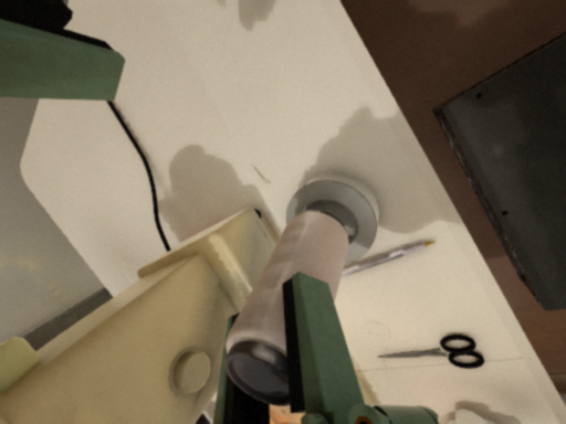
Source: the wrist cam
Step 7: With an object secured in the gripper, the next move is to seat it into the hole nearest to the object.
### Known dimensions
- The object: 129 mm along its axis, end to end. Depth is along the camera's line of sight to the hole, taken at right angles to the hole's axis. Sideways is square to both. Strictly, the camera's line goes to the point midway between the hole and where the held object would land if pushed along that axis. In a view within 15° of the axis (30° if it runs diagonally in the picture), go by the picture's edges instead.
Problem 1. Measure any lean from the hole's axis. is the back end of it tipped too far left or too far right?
right
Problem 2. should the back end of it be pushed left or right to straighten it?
left
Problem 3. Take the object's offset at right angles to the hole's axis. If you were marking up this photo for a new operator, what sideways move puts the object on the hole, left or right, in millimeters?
Right, 4.1 mm
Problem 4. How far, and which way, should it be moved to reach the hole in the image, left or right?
4.1 mm right
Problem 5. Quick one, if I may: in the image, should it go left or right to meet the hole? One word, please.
right
